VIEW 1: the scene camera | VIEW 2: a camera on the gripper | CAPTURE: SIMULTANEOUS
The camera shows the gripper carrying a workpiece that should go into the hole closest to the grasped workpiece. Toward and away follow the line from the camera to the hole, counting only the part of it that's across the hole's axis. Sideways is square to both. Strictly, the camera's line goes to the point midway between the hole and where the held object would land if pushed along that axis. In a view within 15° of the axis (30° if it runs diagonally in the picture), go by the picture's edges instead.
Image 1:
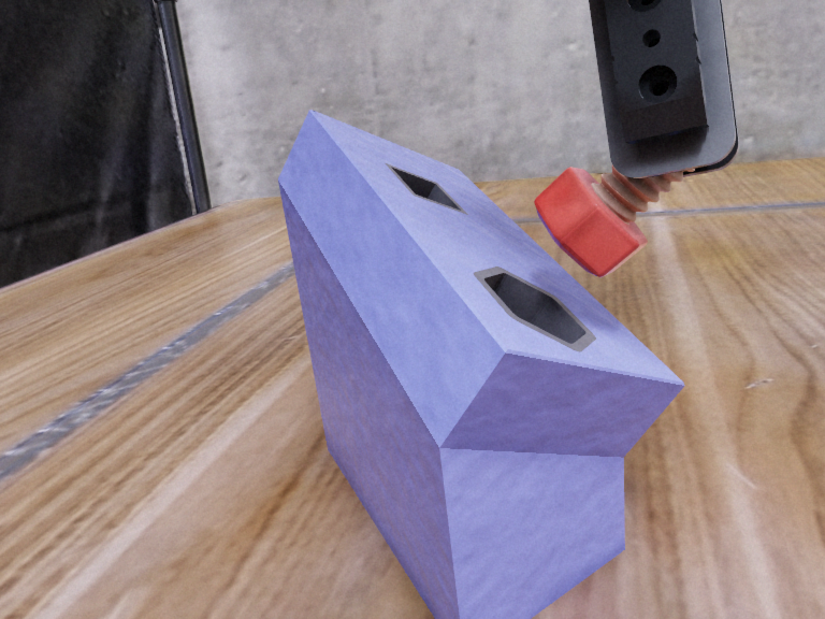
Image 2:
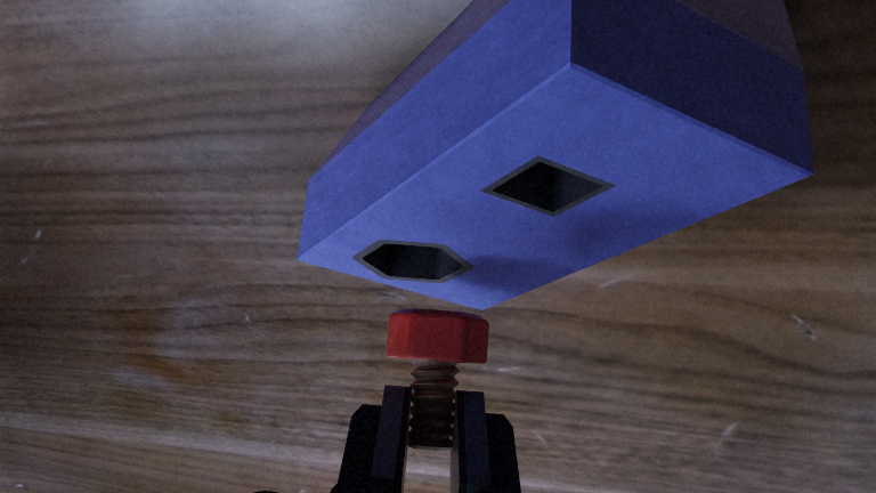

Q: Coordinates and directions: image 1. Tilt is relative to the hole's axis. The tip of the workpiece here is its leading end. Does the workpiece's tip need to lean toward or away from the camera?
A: It needs to lean toward the camera.

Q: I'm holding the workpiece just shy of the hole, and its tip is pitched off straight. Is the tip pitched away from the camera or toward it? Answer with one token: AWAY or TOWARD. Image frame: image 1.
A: AWAY

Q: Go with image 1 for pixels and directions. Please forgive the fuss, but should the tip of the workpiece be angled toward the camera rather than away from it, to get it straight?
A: Yes

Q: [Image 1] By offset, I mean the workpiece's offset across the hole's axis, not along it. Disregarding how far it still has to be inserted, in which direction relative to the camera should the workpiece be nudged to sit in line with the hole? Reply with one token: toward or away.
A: toward

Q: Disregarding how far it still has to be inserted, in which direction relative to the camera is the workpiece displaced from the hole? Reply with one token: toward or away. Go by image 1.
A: away

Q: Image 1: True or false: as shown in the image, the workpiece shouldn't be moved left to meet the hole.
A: True

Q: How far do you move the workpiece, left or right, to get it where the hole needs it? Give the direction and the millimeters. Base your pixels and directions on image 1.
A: 2 mm right

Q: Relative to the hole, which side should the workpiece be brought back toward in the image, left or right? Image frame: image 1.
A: Right

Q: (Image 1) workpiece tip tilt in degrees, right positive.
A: -14
